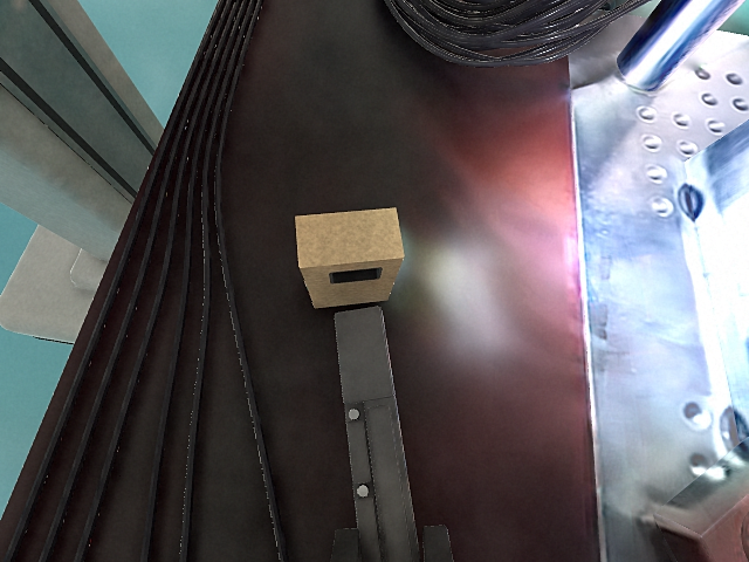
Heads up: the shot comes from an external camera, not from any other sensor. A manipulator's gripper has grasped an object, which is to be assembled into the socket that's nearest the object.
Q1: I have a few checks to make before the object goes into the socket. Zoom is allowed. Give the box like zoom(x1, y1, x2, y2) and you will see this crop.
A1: zoom(180, 210, 490, 520)
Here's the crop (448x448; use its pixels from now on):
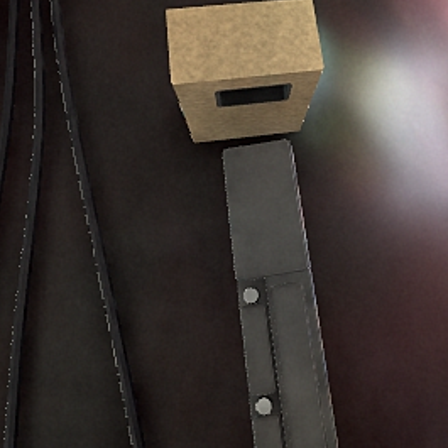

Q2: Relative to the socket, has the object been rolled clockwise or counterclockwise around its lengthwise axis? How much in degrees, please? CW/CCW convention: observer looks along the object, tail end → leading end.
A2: counterclockwise, 8°

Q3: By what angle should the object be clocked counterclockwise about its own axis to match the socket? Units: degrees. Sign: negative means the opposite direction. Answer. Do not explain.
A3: -8

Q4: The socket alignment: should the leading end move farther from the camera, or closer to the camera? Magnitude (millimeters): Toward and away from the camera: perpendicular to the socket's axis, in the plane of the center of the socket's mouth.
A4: farther, 1 mm

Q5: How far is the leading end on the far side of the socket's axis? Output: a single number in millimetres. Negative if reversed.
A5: -1
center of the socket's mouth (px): (253, 95)
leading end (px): (258, 148)
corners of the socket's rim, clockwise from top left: (219, 91), (288, 84), (284, 99), (221, 106)
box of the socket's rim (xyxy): [219, 84, 288, 106]
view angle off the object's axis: 75°
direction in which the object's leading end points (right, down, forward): [-0.14, -0.93, 0.33]

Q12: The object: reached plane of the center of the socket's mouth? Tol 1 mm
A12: no
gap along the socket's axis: 15 mm
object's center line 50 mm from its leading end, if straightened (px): (283, 351)
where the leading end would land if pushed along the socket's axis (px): (251, 95)
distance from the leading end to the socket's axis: 1 mm
